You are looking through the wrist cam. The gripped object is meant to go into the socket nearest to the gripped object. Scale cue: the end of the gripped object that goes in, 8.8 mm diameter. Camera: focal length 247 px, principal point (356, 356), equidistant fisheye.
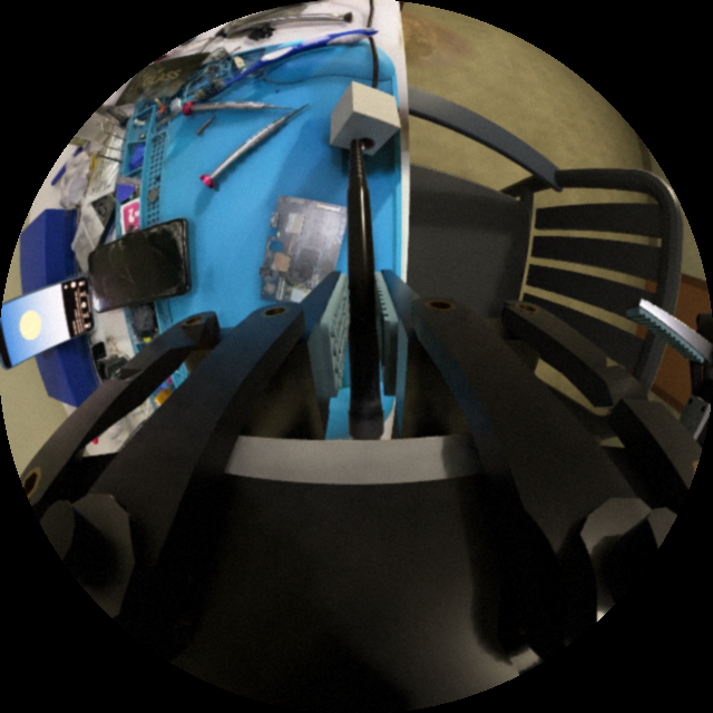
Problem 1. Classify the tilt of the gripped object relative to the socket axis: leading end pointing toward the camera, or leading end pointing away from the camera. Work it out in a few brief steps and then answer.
If it were straight, the gripped object would be seen about 46° from end-on
It's seen about 42° from end-on
Its tail end leans 46 - 42 = 4° toward the camera, so its leading end points away from the camera
So: Away

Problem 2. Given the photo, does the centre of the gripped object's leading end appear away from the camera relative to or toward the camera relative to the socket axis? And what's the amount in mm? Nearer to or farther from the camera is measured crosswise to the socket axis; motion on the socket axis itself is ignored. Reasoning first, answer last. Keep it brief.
Leading end at (355, 141), socket at (365, 143)
Gap along the axis ≈ 3.5 mm
Pushed straight in, it lands at (355, 137)
Its miss has a component of 6.4 px toward the camera
Scale that way ≈ 0.99 px/mm
Offset = 6.4 / 0.99 = 6.5 mm
So: Toward, 6.5 mm
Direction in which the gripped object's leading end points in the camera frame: [-0.03, -1.00, -0.03]
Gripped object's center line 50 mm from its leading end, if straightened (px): (357, 206)
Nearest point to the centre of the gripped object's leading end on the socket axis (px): (365, 147)
